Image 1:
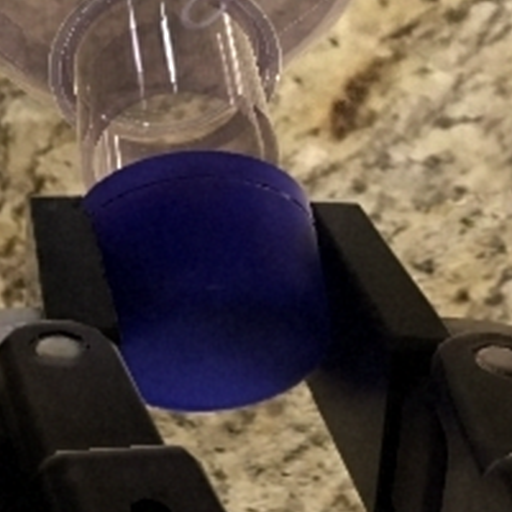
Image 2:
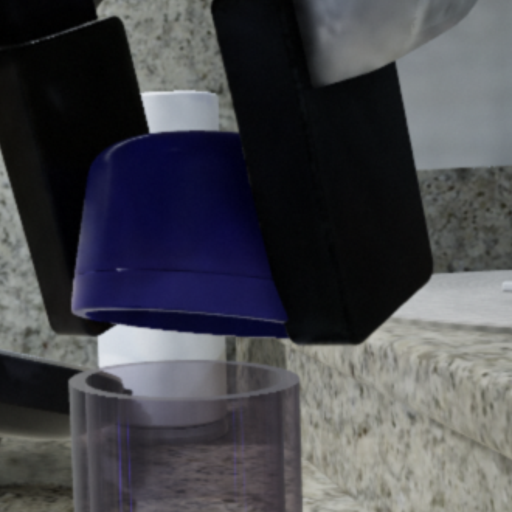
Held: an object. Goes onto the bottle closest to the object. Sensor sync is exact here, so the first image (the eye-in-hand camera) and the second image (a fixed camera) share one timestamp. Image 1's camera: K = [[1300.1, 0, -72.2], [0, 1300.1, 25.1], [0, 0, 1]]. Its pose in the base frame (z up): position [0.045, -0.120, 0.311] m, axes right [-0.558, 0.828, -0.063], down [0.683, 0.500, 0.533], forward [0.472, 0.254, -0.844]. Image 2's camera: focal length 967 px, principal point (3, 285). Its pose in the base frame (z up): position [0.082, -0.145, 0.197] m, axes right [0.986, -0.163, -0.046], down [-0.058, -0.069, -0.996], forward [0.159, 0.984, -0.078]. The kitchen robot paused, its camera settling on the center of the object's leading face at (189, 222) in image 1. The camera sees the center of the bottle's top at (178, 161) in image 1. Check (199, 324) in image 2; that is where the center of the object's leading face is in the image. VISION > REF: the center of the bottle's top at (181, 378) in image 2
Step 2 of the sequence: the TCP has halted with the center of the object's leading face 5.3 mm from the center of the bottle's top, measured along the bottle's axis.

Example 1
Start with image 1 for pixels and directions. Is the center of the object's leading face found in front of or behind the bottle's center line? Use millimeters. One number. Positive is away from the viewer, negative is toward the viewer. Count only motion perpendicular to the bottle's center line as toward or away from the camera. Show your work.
Image 1: leading end at (189, 222), bottle at (178, 161)
Image 2: leading end at (199, 324), bottle at (181, 378)
Let g be the gap along the axis, d the offset away from image 1's camera, and s the offset to the right in image 1
s ≈ 0.1 mm
In image 1 it looks 7.8 mm out along the axis: 0.62 g + 0.78 d = 7.8
In image 2 it looks 6.2 mm out along the axis: 0.98 g + 0.16 d + 0.07 s = 6.2
Solving: g = 5.4 mm, d = 5.7 mm
Final answer: +5.7

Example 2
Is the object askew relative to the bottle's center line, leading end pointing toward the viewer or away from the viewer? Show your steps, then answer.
Leading end at (189, 222)
10 mm back along its center line: (198, 290)
If it were straight, that would be at (198, 277)
The difference has a component of 14.2 px away from the viewer
At about 6.11 px/mm, that's 14.2 / 6.11 = 2.3 mm
Its tail end leans asin(2.3 / 10) = 13° that way, so its leading end points toward the viewer
Final answer: toward
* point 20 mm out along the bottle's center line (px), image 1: (195, 269)
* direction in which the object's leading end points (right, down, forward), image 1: [0.03, -0.71, 0.70]
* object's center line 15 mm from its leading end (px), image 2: (208, 198)
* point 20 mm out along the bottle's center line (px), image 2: (176, 198)
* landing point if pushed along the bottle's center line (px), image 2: (200, 369)
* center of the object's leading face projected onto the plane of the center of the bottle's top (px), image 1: (185, 196)

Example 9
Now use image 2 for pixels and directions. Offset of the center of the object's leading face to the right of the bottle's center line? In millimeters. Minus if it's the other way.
+2.1
